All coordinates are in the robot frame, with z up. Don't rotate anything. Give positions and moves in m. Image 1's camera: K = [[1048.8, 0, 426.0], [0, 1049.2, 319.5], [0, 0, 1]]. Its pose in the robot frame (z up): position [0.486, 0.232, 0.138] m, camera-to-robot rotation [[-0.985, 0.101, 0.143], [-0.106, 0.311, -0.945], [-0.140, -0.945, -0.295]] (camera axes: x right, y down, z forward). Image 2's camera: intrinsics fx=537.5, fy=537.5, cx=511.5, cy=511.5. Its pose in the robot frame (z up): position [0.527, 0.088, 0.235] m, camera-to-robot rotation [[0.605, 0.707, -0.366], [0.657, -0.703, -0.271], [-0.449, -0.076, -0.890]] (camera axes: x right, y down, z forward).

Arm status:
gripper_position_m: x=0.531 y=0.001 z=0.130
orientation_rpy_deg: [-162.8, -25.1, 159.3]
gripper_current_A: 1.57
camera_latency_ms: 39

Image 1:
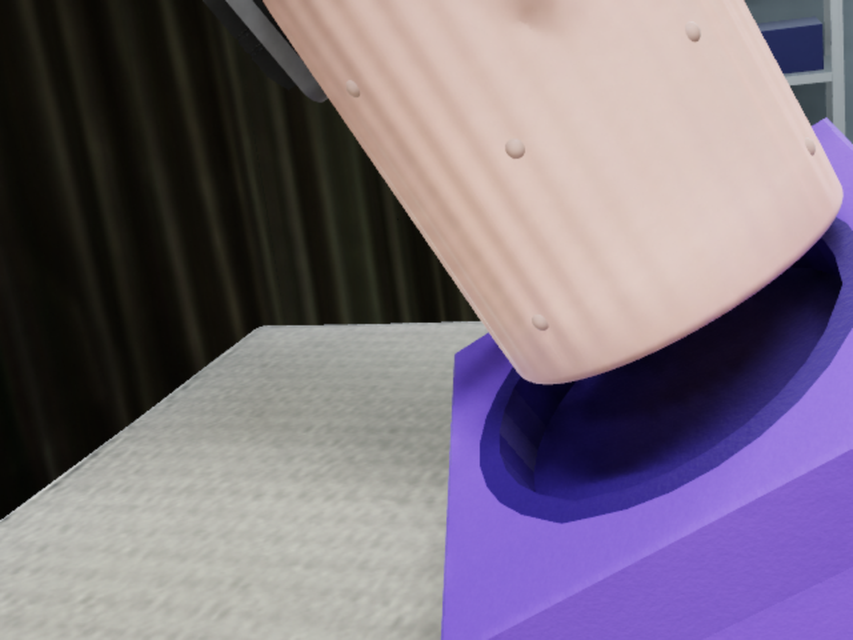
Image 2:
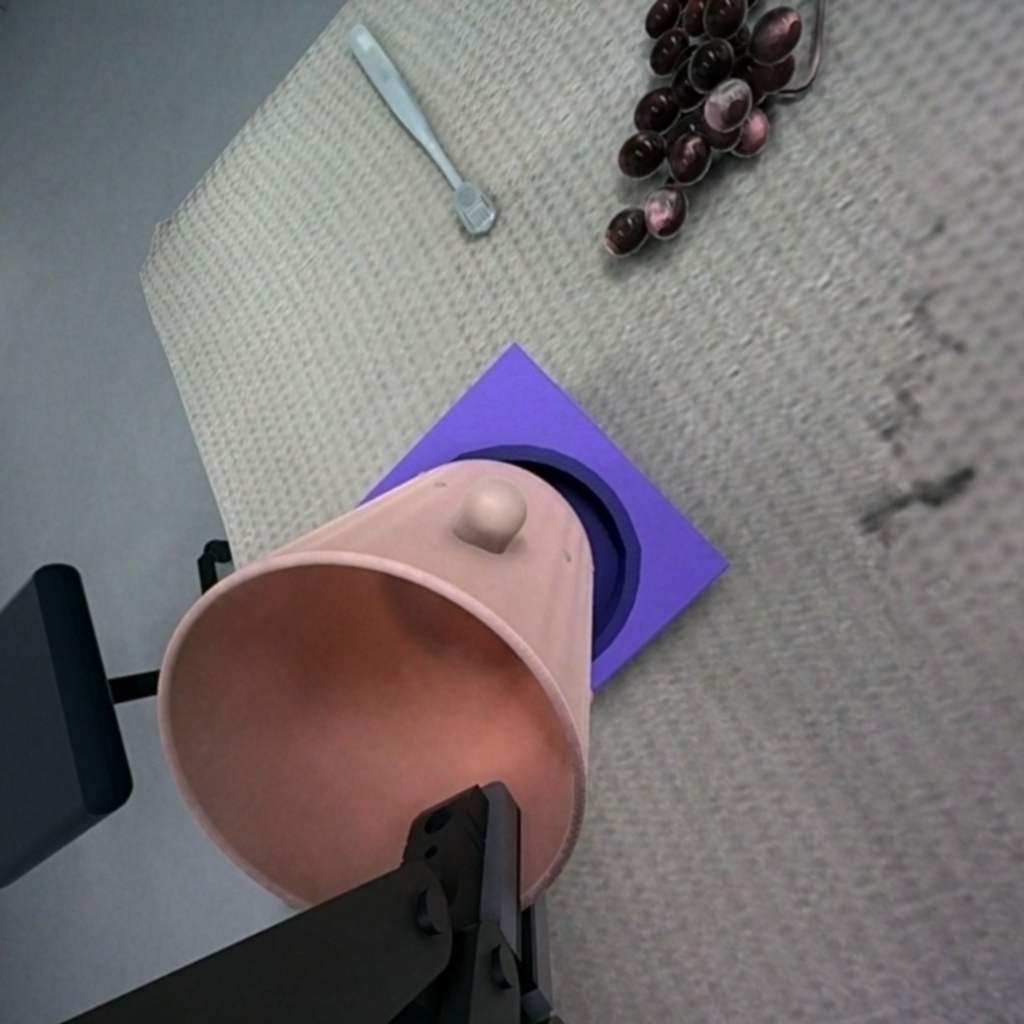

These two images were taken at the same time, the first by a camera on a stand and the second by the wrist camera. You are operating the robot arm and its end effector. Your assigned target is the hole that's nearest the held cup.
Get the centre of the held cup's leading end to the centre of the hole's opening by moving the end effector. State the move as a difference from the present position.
x=0.005 y=0.003 z=-0.013

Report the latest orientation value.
[-162.8, -25.1, 159.3]
